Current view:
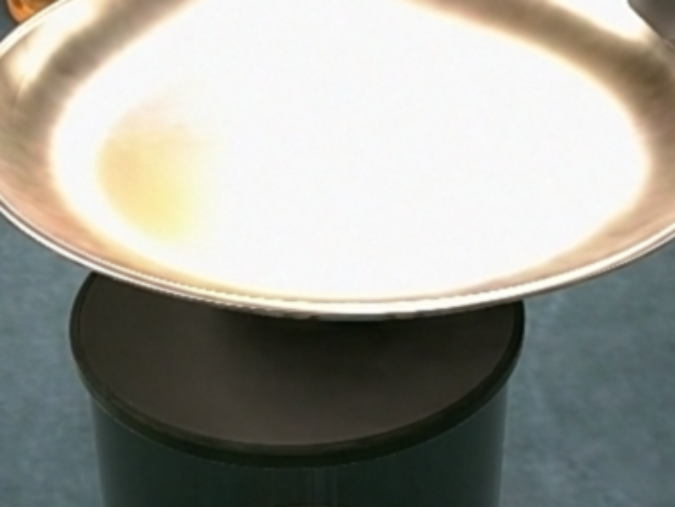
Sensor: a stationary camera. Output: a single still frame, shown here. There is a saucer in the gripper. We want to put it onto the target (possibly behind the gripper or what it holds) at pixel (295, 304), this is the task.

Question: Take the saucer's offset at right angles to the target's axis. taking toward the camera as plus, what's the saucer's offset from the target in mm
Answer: -17.0 mm
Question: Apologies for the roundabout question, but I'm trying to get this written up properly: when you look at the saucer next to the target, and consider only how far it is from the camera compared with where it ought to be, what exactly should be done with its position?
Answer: Move it closer to the camera
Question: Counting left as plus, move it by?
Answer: 10.3 mm
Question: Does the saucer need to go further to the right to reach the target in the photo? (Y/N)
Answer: N
